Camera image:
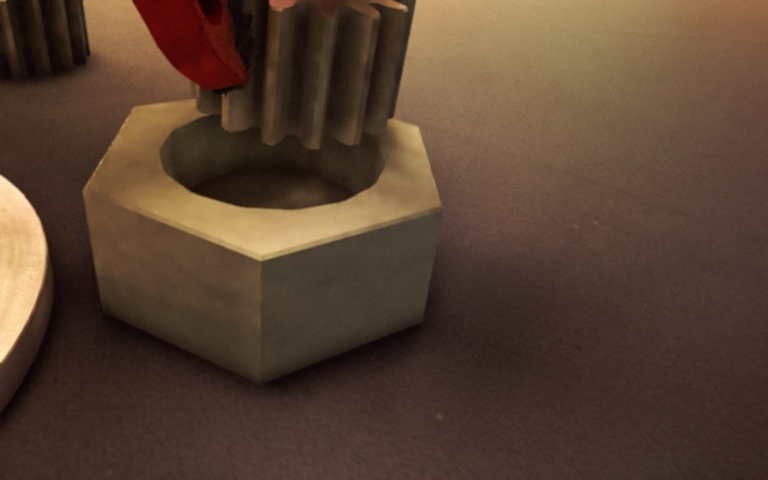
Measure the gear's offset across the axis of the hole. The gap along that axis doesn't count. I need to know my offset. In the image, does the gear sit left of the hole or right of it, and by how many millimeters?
Right of it, 3.7 mm
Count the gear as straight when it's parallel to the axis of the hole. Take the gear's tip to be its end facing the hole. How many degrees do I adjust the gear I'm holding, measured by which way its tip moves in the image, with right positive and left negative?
3°
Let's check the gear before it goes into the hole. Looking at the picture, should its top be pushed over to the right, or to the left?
Left
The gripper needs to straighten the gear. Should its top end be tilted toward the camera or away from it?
away
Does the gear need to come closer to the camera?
Yes.
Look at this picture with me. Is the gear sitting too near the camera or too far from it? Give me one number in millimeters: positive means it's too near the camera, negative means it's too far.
-14.6 mm
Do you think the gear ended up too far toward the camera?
No
